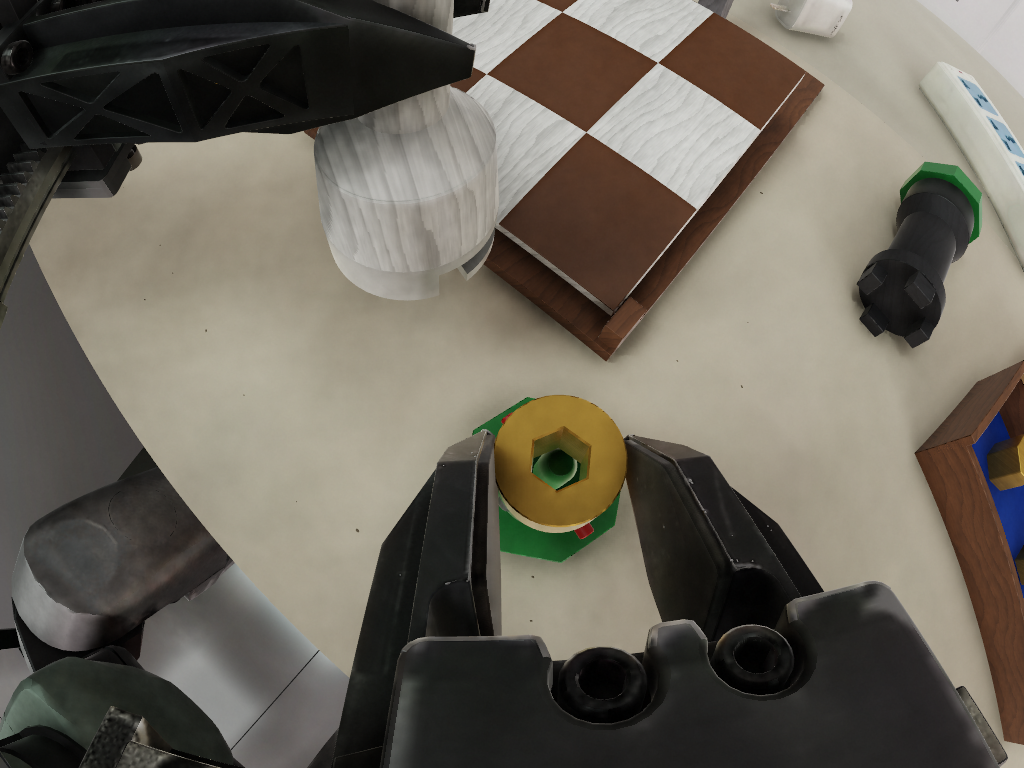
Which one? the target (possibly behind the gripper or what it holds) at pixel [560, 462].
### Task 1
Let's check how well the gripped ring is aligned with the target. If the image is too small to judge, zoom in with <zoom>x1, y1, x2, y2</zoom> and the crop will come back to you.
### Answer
<zoom>490, 400, 660, 570</zoom>
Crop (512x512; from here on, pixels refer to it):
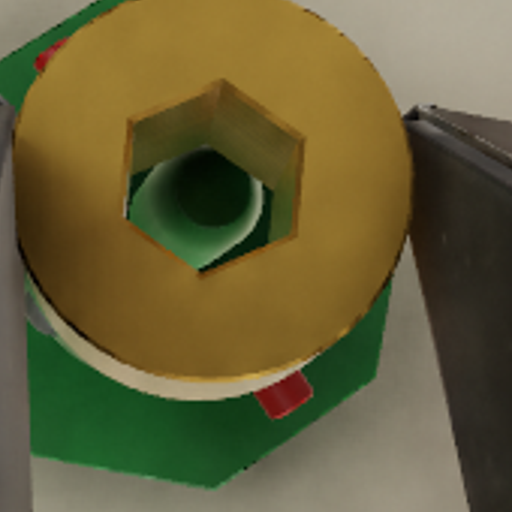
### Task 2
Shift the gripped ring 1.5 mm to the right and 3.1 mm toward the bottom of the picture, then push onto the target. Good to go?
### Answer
Not yet. That move goes the wrong way. Tilt the gripped ring's tail end 6° to the right and 2° toward the bottom of the picture, pivoting on its leading end. Shift the gripped ring 1.5 mm to the right and 3.1 mm toward the top of the picture. Then guide it straight on.
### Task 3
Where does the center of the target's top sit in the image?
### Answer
(212, 189)
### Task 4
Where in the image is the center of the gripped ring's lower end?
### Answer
(197, 225)
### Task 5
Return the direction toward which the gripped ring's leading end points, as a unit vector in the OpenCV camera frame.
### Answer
[0.03, 0.35, 0.94]
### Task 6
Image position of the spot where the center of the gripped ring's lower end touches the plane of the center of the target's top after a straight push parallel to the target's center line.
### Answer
(192, 229)
